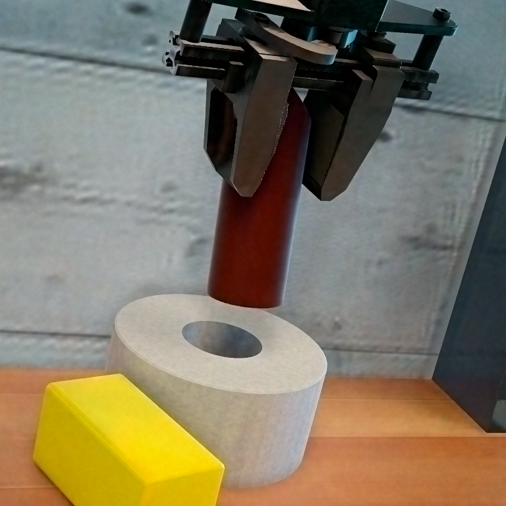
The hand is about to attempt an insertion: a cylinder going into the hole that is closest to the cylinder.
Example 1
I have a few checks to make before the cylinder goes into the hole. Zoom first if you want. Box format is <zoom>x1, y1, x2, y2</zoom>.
<zoom>120, 140, 400, 420</zoom>
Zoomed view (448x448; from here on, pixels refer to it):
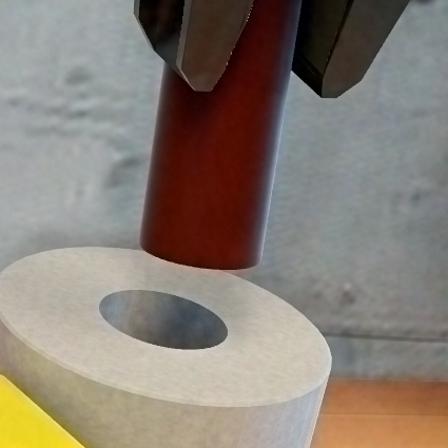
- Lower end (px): (199, 252)
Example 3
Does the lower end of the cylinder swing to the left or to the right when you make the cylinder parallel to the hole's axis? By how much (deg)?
Left, 5°
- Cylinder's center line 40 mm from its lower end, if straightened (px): (241, 79)
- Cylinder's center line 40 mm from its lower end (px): (226, 71)
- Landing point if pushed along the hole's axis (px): (180, 333)
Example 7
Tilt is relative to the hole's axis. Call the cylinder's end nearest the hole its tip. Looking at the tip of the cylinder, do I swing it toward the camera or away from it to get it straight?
Away
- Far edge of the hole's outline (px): (169, 294)
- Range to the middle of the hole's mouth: 41.1 cm
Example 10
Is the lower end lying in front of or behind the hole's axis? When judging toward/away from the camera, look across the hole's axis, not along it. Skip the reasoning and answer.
In front
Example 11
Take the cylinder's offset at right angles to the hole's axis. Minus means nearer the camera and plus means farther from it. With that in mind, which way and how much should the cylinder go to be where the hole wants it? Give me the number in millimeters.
+5.6 mm
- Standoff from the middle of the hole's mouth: 19.6 mm
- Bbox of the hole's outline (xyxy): [98, 290, 227, 349]
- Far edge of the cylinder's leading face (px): (203, 238)
